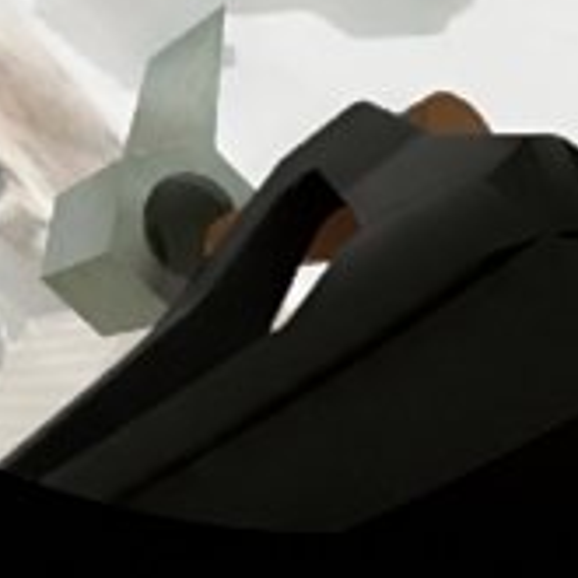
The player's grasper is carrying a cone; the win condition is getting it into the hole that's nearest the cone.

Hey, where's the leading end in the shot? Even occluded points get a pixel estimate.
[221, 250]
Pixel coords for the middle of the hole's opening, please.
[193, 225]
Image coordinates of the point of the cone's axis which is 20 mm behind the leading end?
[334, 211]
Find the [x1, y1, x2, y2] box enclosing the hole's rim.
[142, 171, 241, 280]
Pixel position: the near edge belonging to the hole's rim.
[146, 242]
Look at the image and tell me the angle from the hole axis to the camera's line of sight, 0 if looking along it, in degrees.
29.8°
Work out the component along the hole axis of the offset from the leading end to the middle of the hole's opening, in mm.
5.1 mm
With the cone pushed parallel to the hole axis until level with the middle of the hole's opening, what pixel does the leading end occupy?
[203, 256]
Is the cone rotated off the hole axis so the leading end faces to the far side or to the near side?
near side
